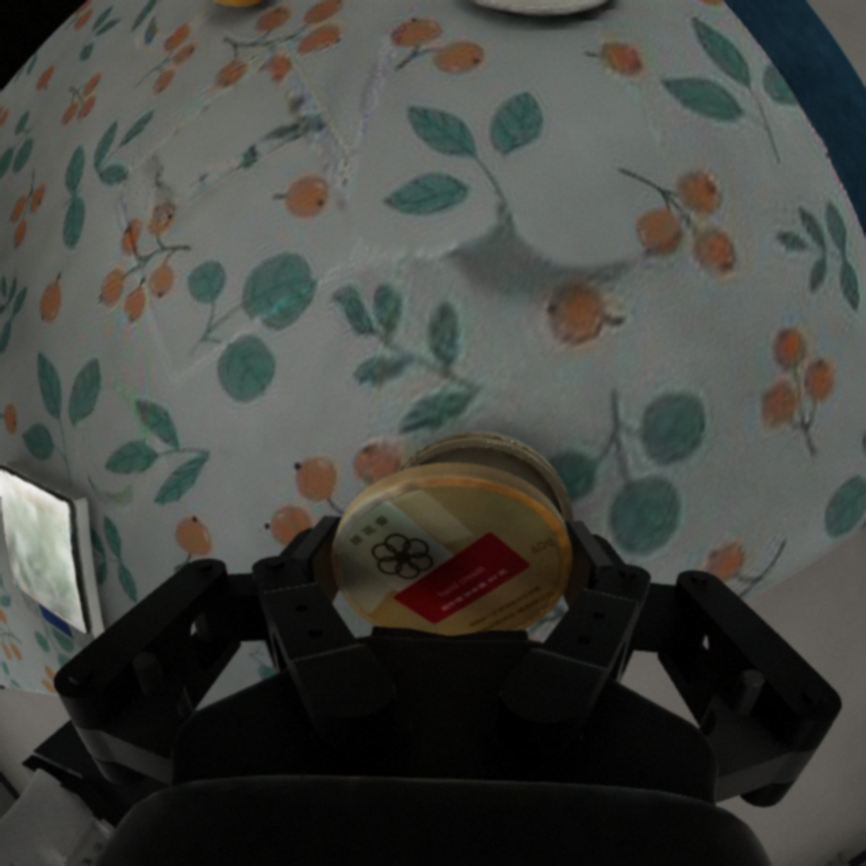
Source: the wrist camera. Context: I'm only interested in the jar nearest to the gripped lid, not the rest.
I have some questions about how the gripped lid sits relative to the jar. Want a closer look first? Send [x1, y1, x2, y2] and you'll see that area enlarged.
[270, 350, 650, 730]
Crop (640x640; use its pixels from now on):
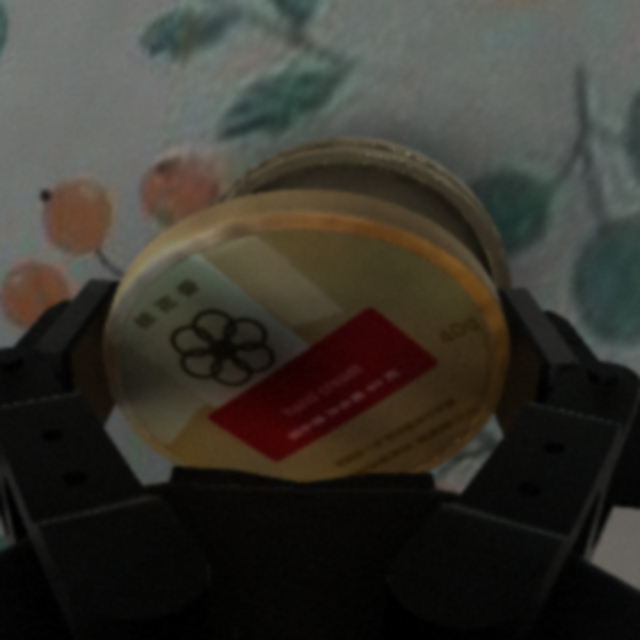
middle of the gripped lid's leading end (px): (306, 358)
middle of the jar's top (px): (344, 318)
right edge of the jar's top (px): (509, 339)
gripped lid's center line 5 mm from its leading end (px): (306, 376)
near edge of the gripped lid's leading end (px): (337, 189)
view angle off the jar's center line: 21 degrees
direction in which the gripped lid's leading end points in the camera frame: [0.05, -0.46, 0.89]
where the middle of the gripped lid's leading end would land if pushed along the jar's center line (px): (314, 320)
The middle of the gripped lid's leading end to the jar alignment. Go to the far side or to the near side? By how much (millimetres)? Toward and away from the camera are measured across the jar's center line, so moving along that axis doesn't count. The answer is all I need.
1.3 mm to the near side
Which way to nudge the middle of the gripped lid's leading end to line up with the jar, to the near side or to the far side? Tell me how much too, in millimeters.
1.3 mm to the near side
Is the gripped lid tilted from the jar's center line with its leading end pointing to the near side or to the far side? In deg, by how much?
19 degrees to the near side
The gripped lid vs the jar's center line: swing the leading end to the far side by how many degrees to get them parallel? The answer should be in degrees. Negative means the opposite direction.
+19
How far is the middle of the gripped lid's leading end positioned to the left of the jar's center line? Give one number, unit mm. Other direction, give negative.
+6.3
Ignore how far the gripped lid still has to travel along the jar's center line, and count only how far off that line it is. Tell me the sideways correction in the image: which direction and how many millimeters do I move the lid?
Right, 6.3 mm
